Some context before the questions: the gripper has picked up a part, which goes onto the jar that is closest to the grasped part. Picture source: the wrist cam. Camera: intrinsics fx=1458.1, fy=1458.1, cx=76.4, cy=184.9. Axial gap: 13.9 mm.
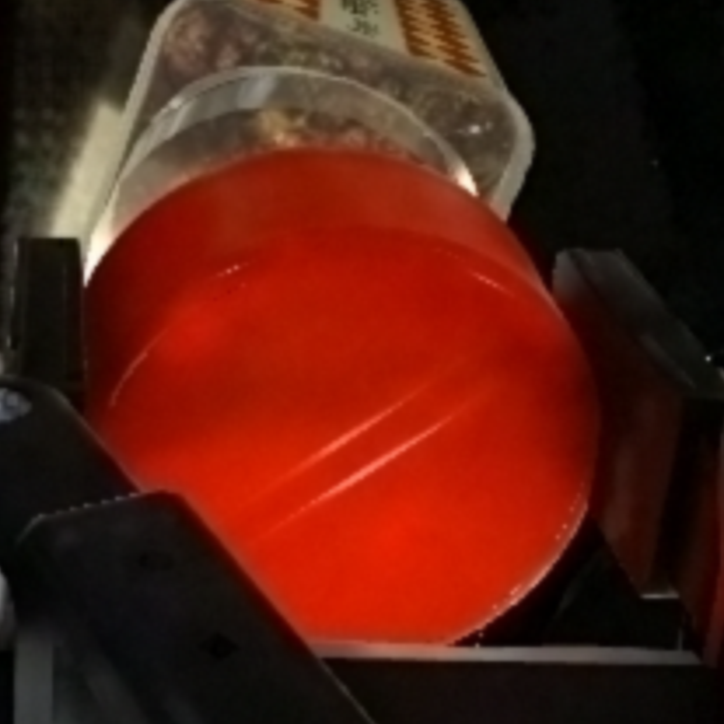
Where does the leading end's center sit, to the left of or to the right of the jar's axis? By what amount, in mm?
Right, 3.6 mm
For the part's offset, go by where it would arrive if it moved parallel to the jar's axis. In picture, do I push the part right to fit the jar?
No
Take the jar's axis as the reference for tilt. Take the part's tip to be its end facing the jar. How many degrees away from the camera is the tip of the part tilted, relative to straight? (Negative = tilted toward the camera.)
-7°
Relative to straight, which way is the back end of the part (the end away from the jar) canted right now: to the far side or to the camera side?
Far side
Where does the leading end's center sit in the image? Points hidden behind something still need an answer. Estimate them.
(305, 368)
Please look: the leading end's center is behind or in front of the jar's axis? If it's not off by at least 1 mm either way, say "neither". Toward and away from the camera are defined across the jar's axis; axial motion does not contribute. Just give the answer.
Behind
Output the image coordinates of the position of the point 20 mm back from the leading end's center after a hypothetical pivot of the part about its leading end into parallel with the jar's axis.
(301, 443)
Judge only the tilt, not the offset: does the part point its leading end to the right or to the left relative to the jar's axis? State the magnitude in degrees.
Left, 11 deg
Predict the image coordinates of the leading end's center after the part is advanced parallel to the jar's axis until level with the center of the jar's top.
(307, 326)
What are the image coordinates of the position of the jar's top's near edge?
(294, 106)
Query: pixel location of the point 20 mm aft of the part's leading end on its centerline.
(335, 465)
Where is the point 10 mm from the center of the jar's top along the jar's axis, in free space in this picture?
(277, 331)
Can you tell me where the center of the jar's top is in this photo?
(280, 302)
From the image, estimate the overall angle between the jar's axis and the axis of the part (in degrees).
13 deg
